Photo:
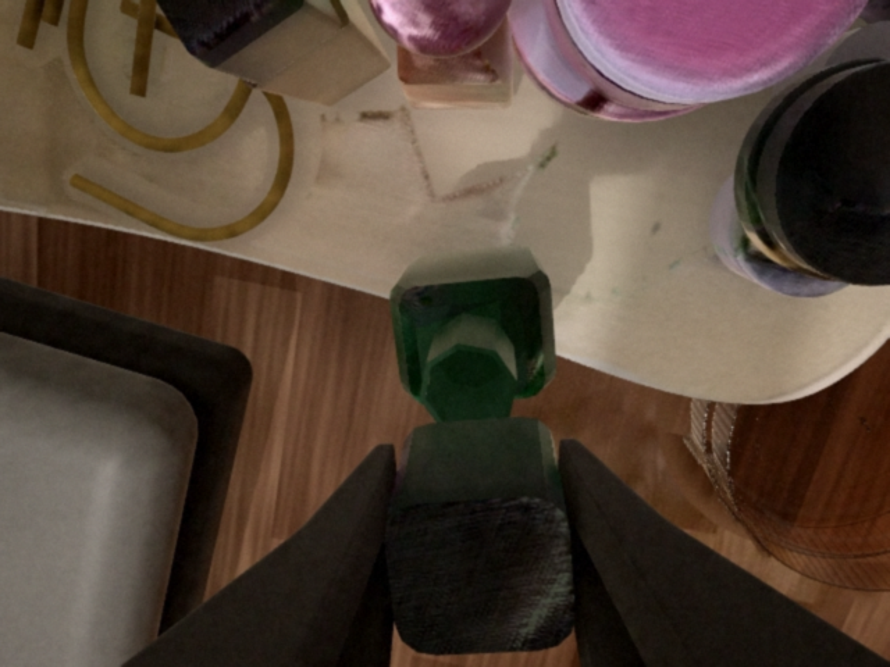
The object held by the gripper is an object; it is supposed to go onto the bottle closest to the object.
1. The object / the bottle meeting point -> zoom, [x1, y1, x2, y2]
[330, 277, 720, 667]
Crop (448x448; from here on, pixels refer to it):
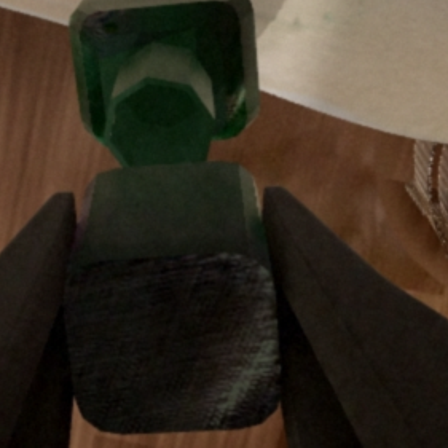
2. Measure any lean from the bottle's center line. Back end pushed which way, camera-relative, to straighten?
Away from the camera.
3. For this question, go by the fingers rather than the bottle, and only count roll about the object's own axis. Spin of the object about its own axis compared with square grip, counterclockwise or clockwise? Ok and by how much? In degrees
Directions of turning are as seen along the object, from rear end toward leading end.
3.5 deg counterclockwise
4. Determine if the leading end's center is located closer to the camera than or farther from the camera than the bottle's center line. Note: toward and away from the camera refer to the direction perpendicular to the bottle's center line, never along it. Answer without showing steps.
farther
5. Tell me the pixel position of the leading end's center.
(174, 242)
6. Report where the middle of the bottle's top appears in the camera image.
(158, 130)
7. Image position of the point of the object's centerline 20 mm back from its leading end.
(173, 300)
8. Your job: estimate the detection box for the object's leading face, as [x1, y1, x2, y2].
[80, 157, 266, 321]
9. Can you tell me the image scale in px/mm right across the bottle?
4.8
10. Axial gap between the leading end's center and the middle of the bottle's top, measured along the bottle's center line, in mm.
28.7 mm
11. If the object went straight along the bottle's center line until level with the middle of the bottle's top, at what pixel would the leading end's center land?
(176, 174)
